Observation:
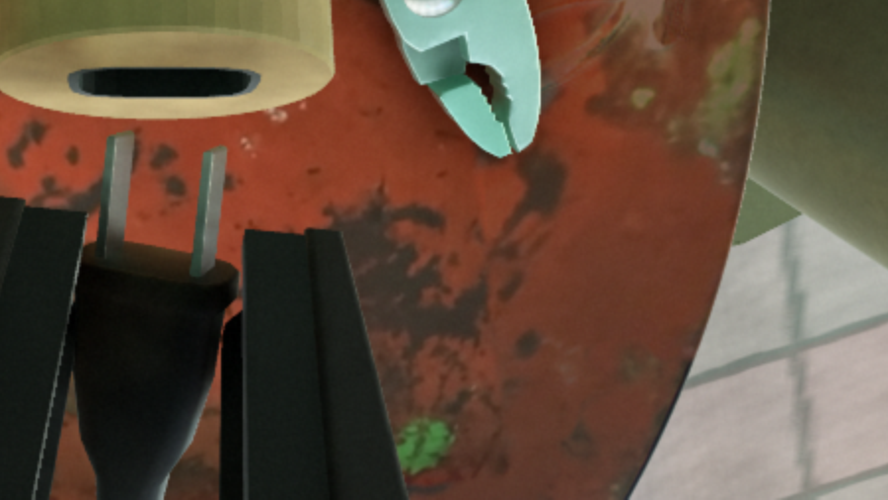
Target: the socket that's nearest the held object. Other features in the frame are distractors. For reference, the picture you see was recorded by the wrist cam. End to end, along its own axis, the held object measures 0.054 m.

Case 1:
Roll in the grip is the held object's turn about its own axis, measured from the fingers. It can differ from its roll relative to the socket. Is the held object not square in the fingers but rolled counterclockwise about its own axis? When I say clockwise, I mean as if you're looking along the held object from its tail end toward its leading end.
yes
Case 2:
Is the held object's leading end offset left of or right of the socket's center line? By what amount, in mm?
right, 0.3 mm
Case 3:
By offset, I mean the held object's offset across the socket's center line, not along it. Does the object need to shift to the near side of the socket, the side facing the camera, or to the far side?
far
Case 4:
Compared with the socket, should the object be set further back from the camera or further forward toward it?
Further back
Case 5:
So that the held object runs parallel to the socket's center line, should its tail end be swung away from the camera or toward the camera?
toward
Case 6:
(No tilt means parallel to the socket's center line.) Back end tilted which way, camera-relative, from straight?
Away from the camera.
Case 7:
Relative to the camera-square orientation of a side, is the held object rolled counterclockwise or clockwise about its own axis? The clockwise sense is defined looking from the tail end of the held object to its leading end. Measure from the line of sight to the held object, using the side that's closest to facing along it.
counterclockwise
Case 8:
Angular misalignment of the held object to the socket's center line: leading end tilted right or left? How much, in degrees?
right, 6 degrees
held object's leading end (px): (167, 140)
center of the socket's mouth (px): (164, 83)
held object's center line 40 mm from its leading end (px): (136, 435)
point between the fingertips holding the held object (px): (157, 289)
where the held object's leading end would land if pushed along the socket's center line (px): (167, 68)
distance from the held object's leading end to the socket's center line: 8.1 mm
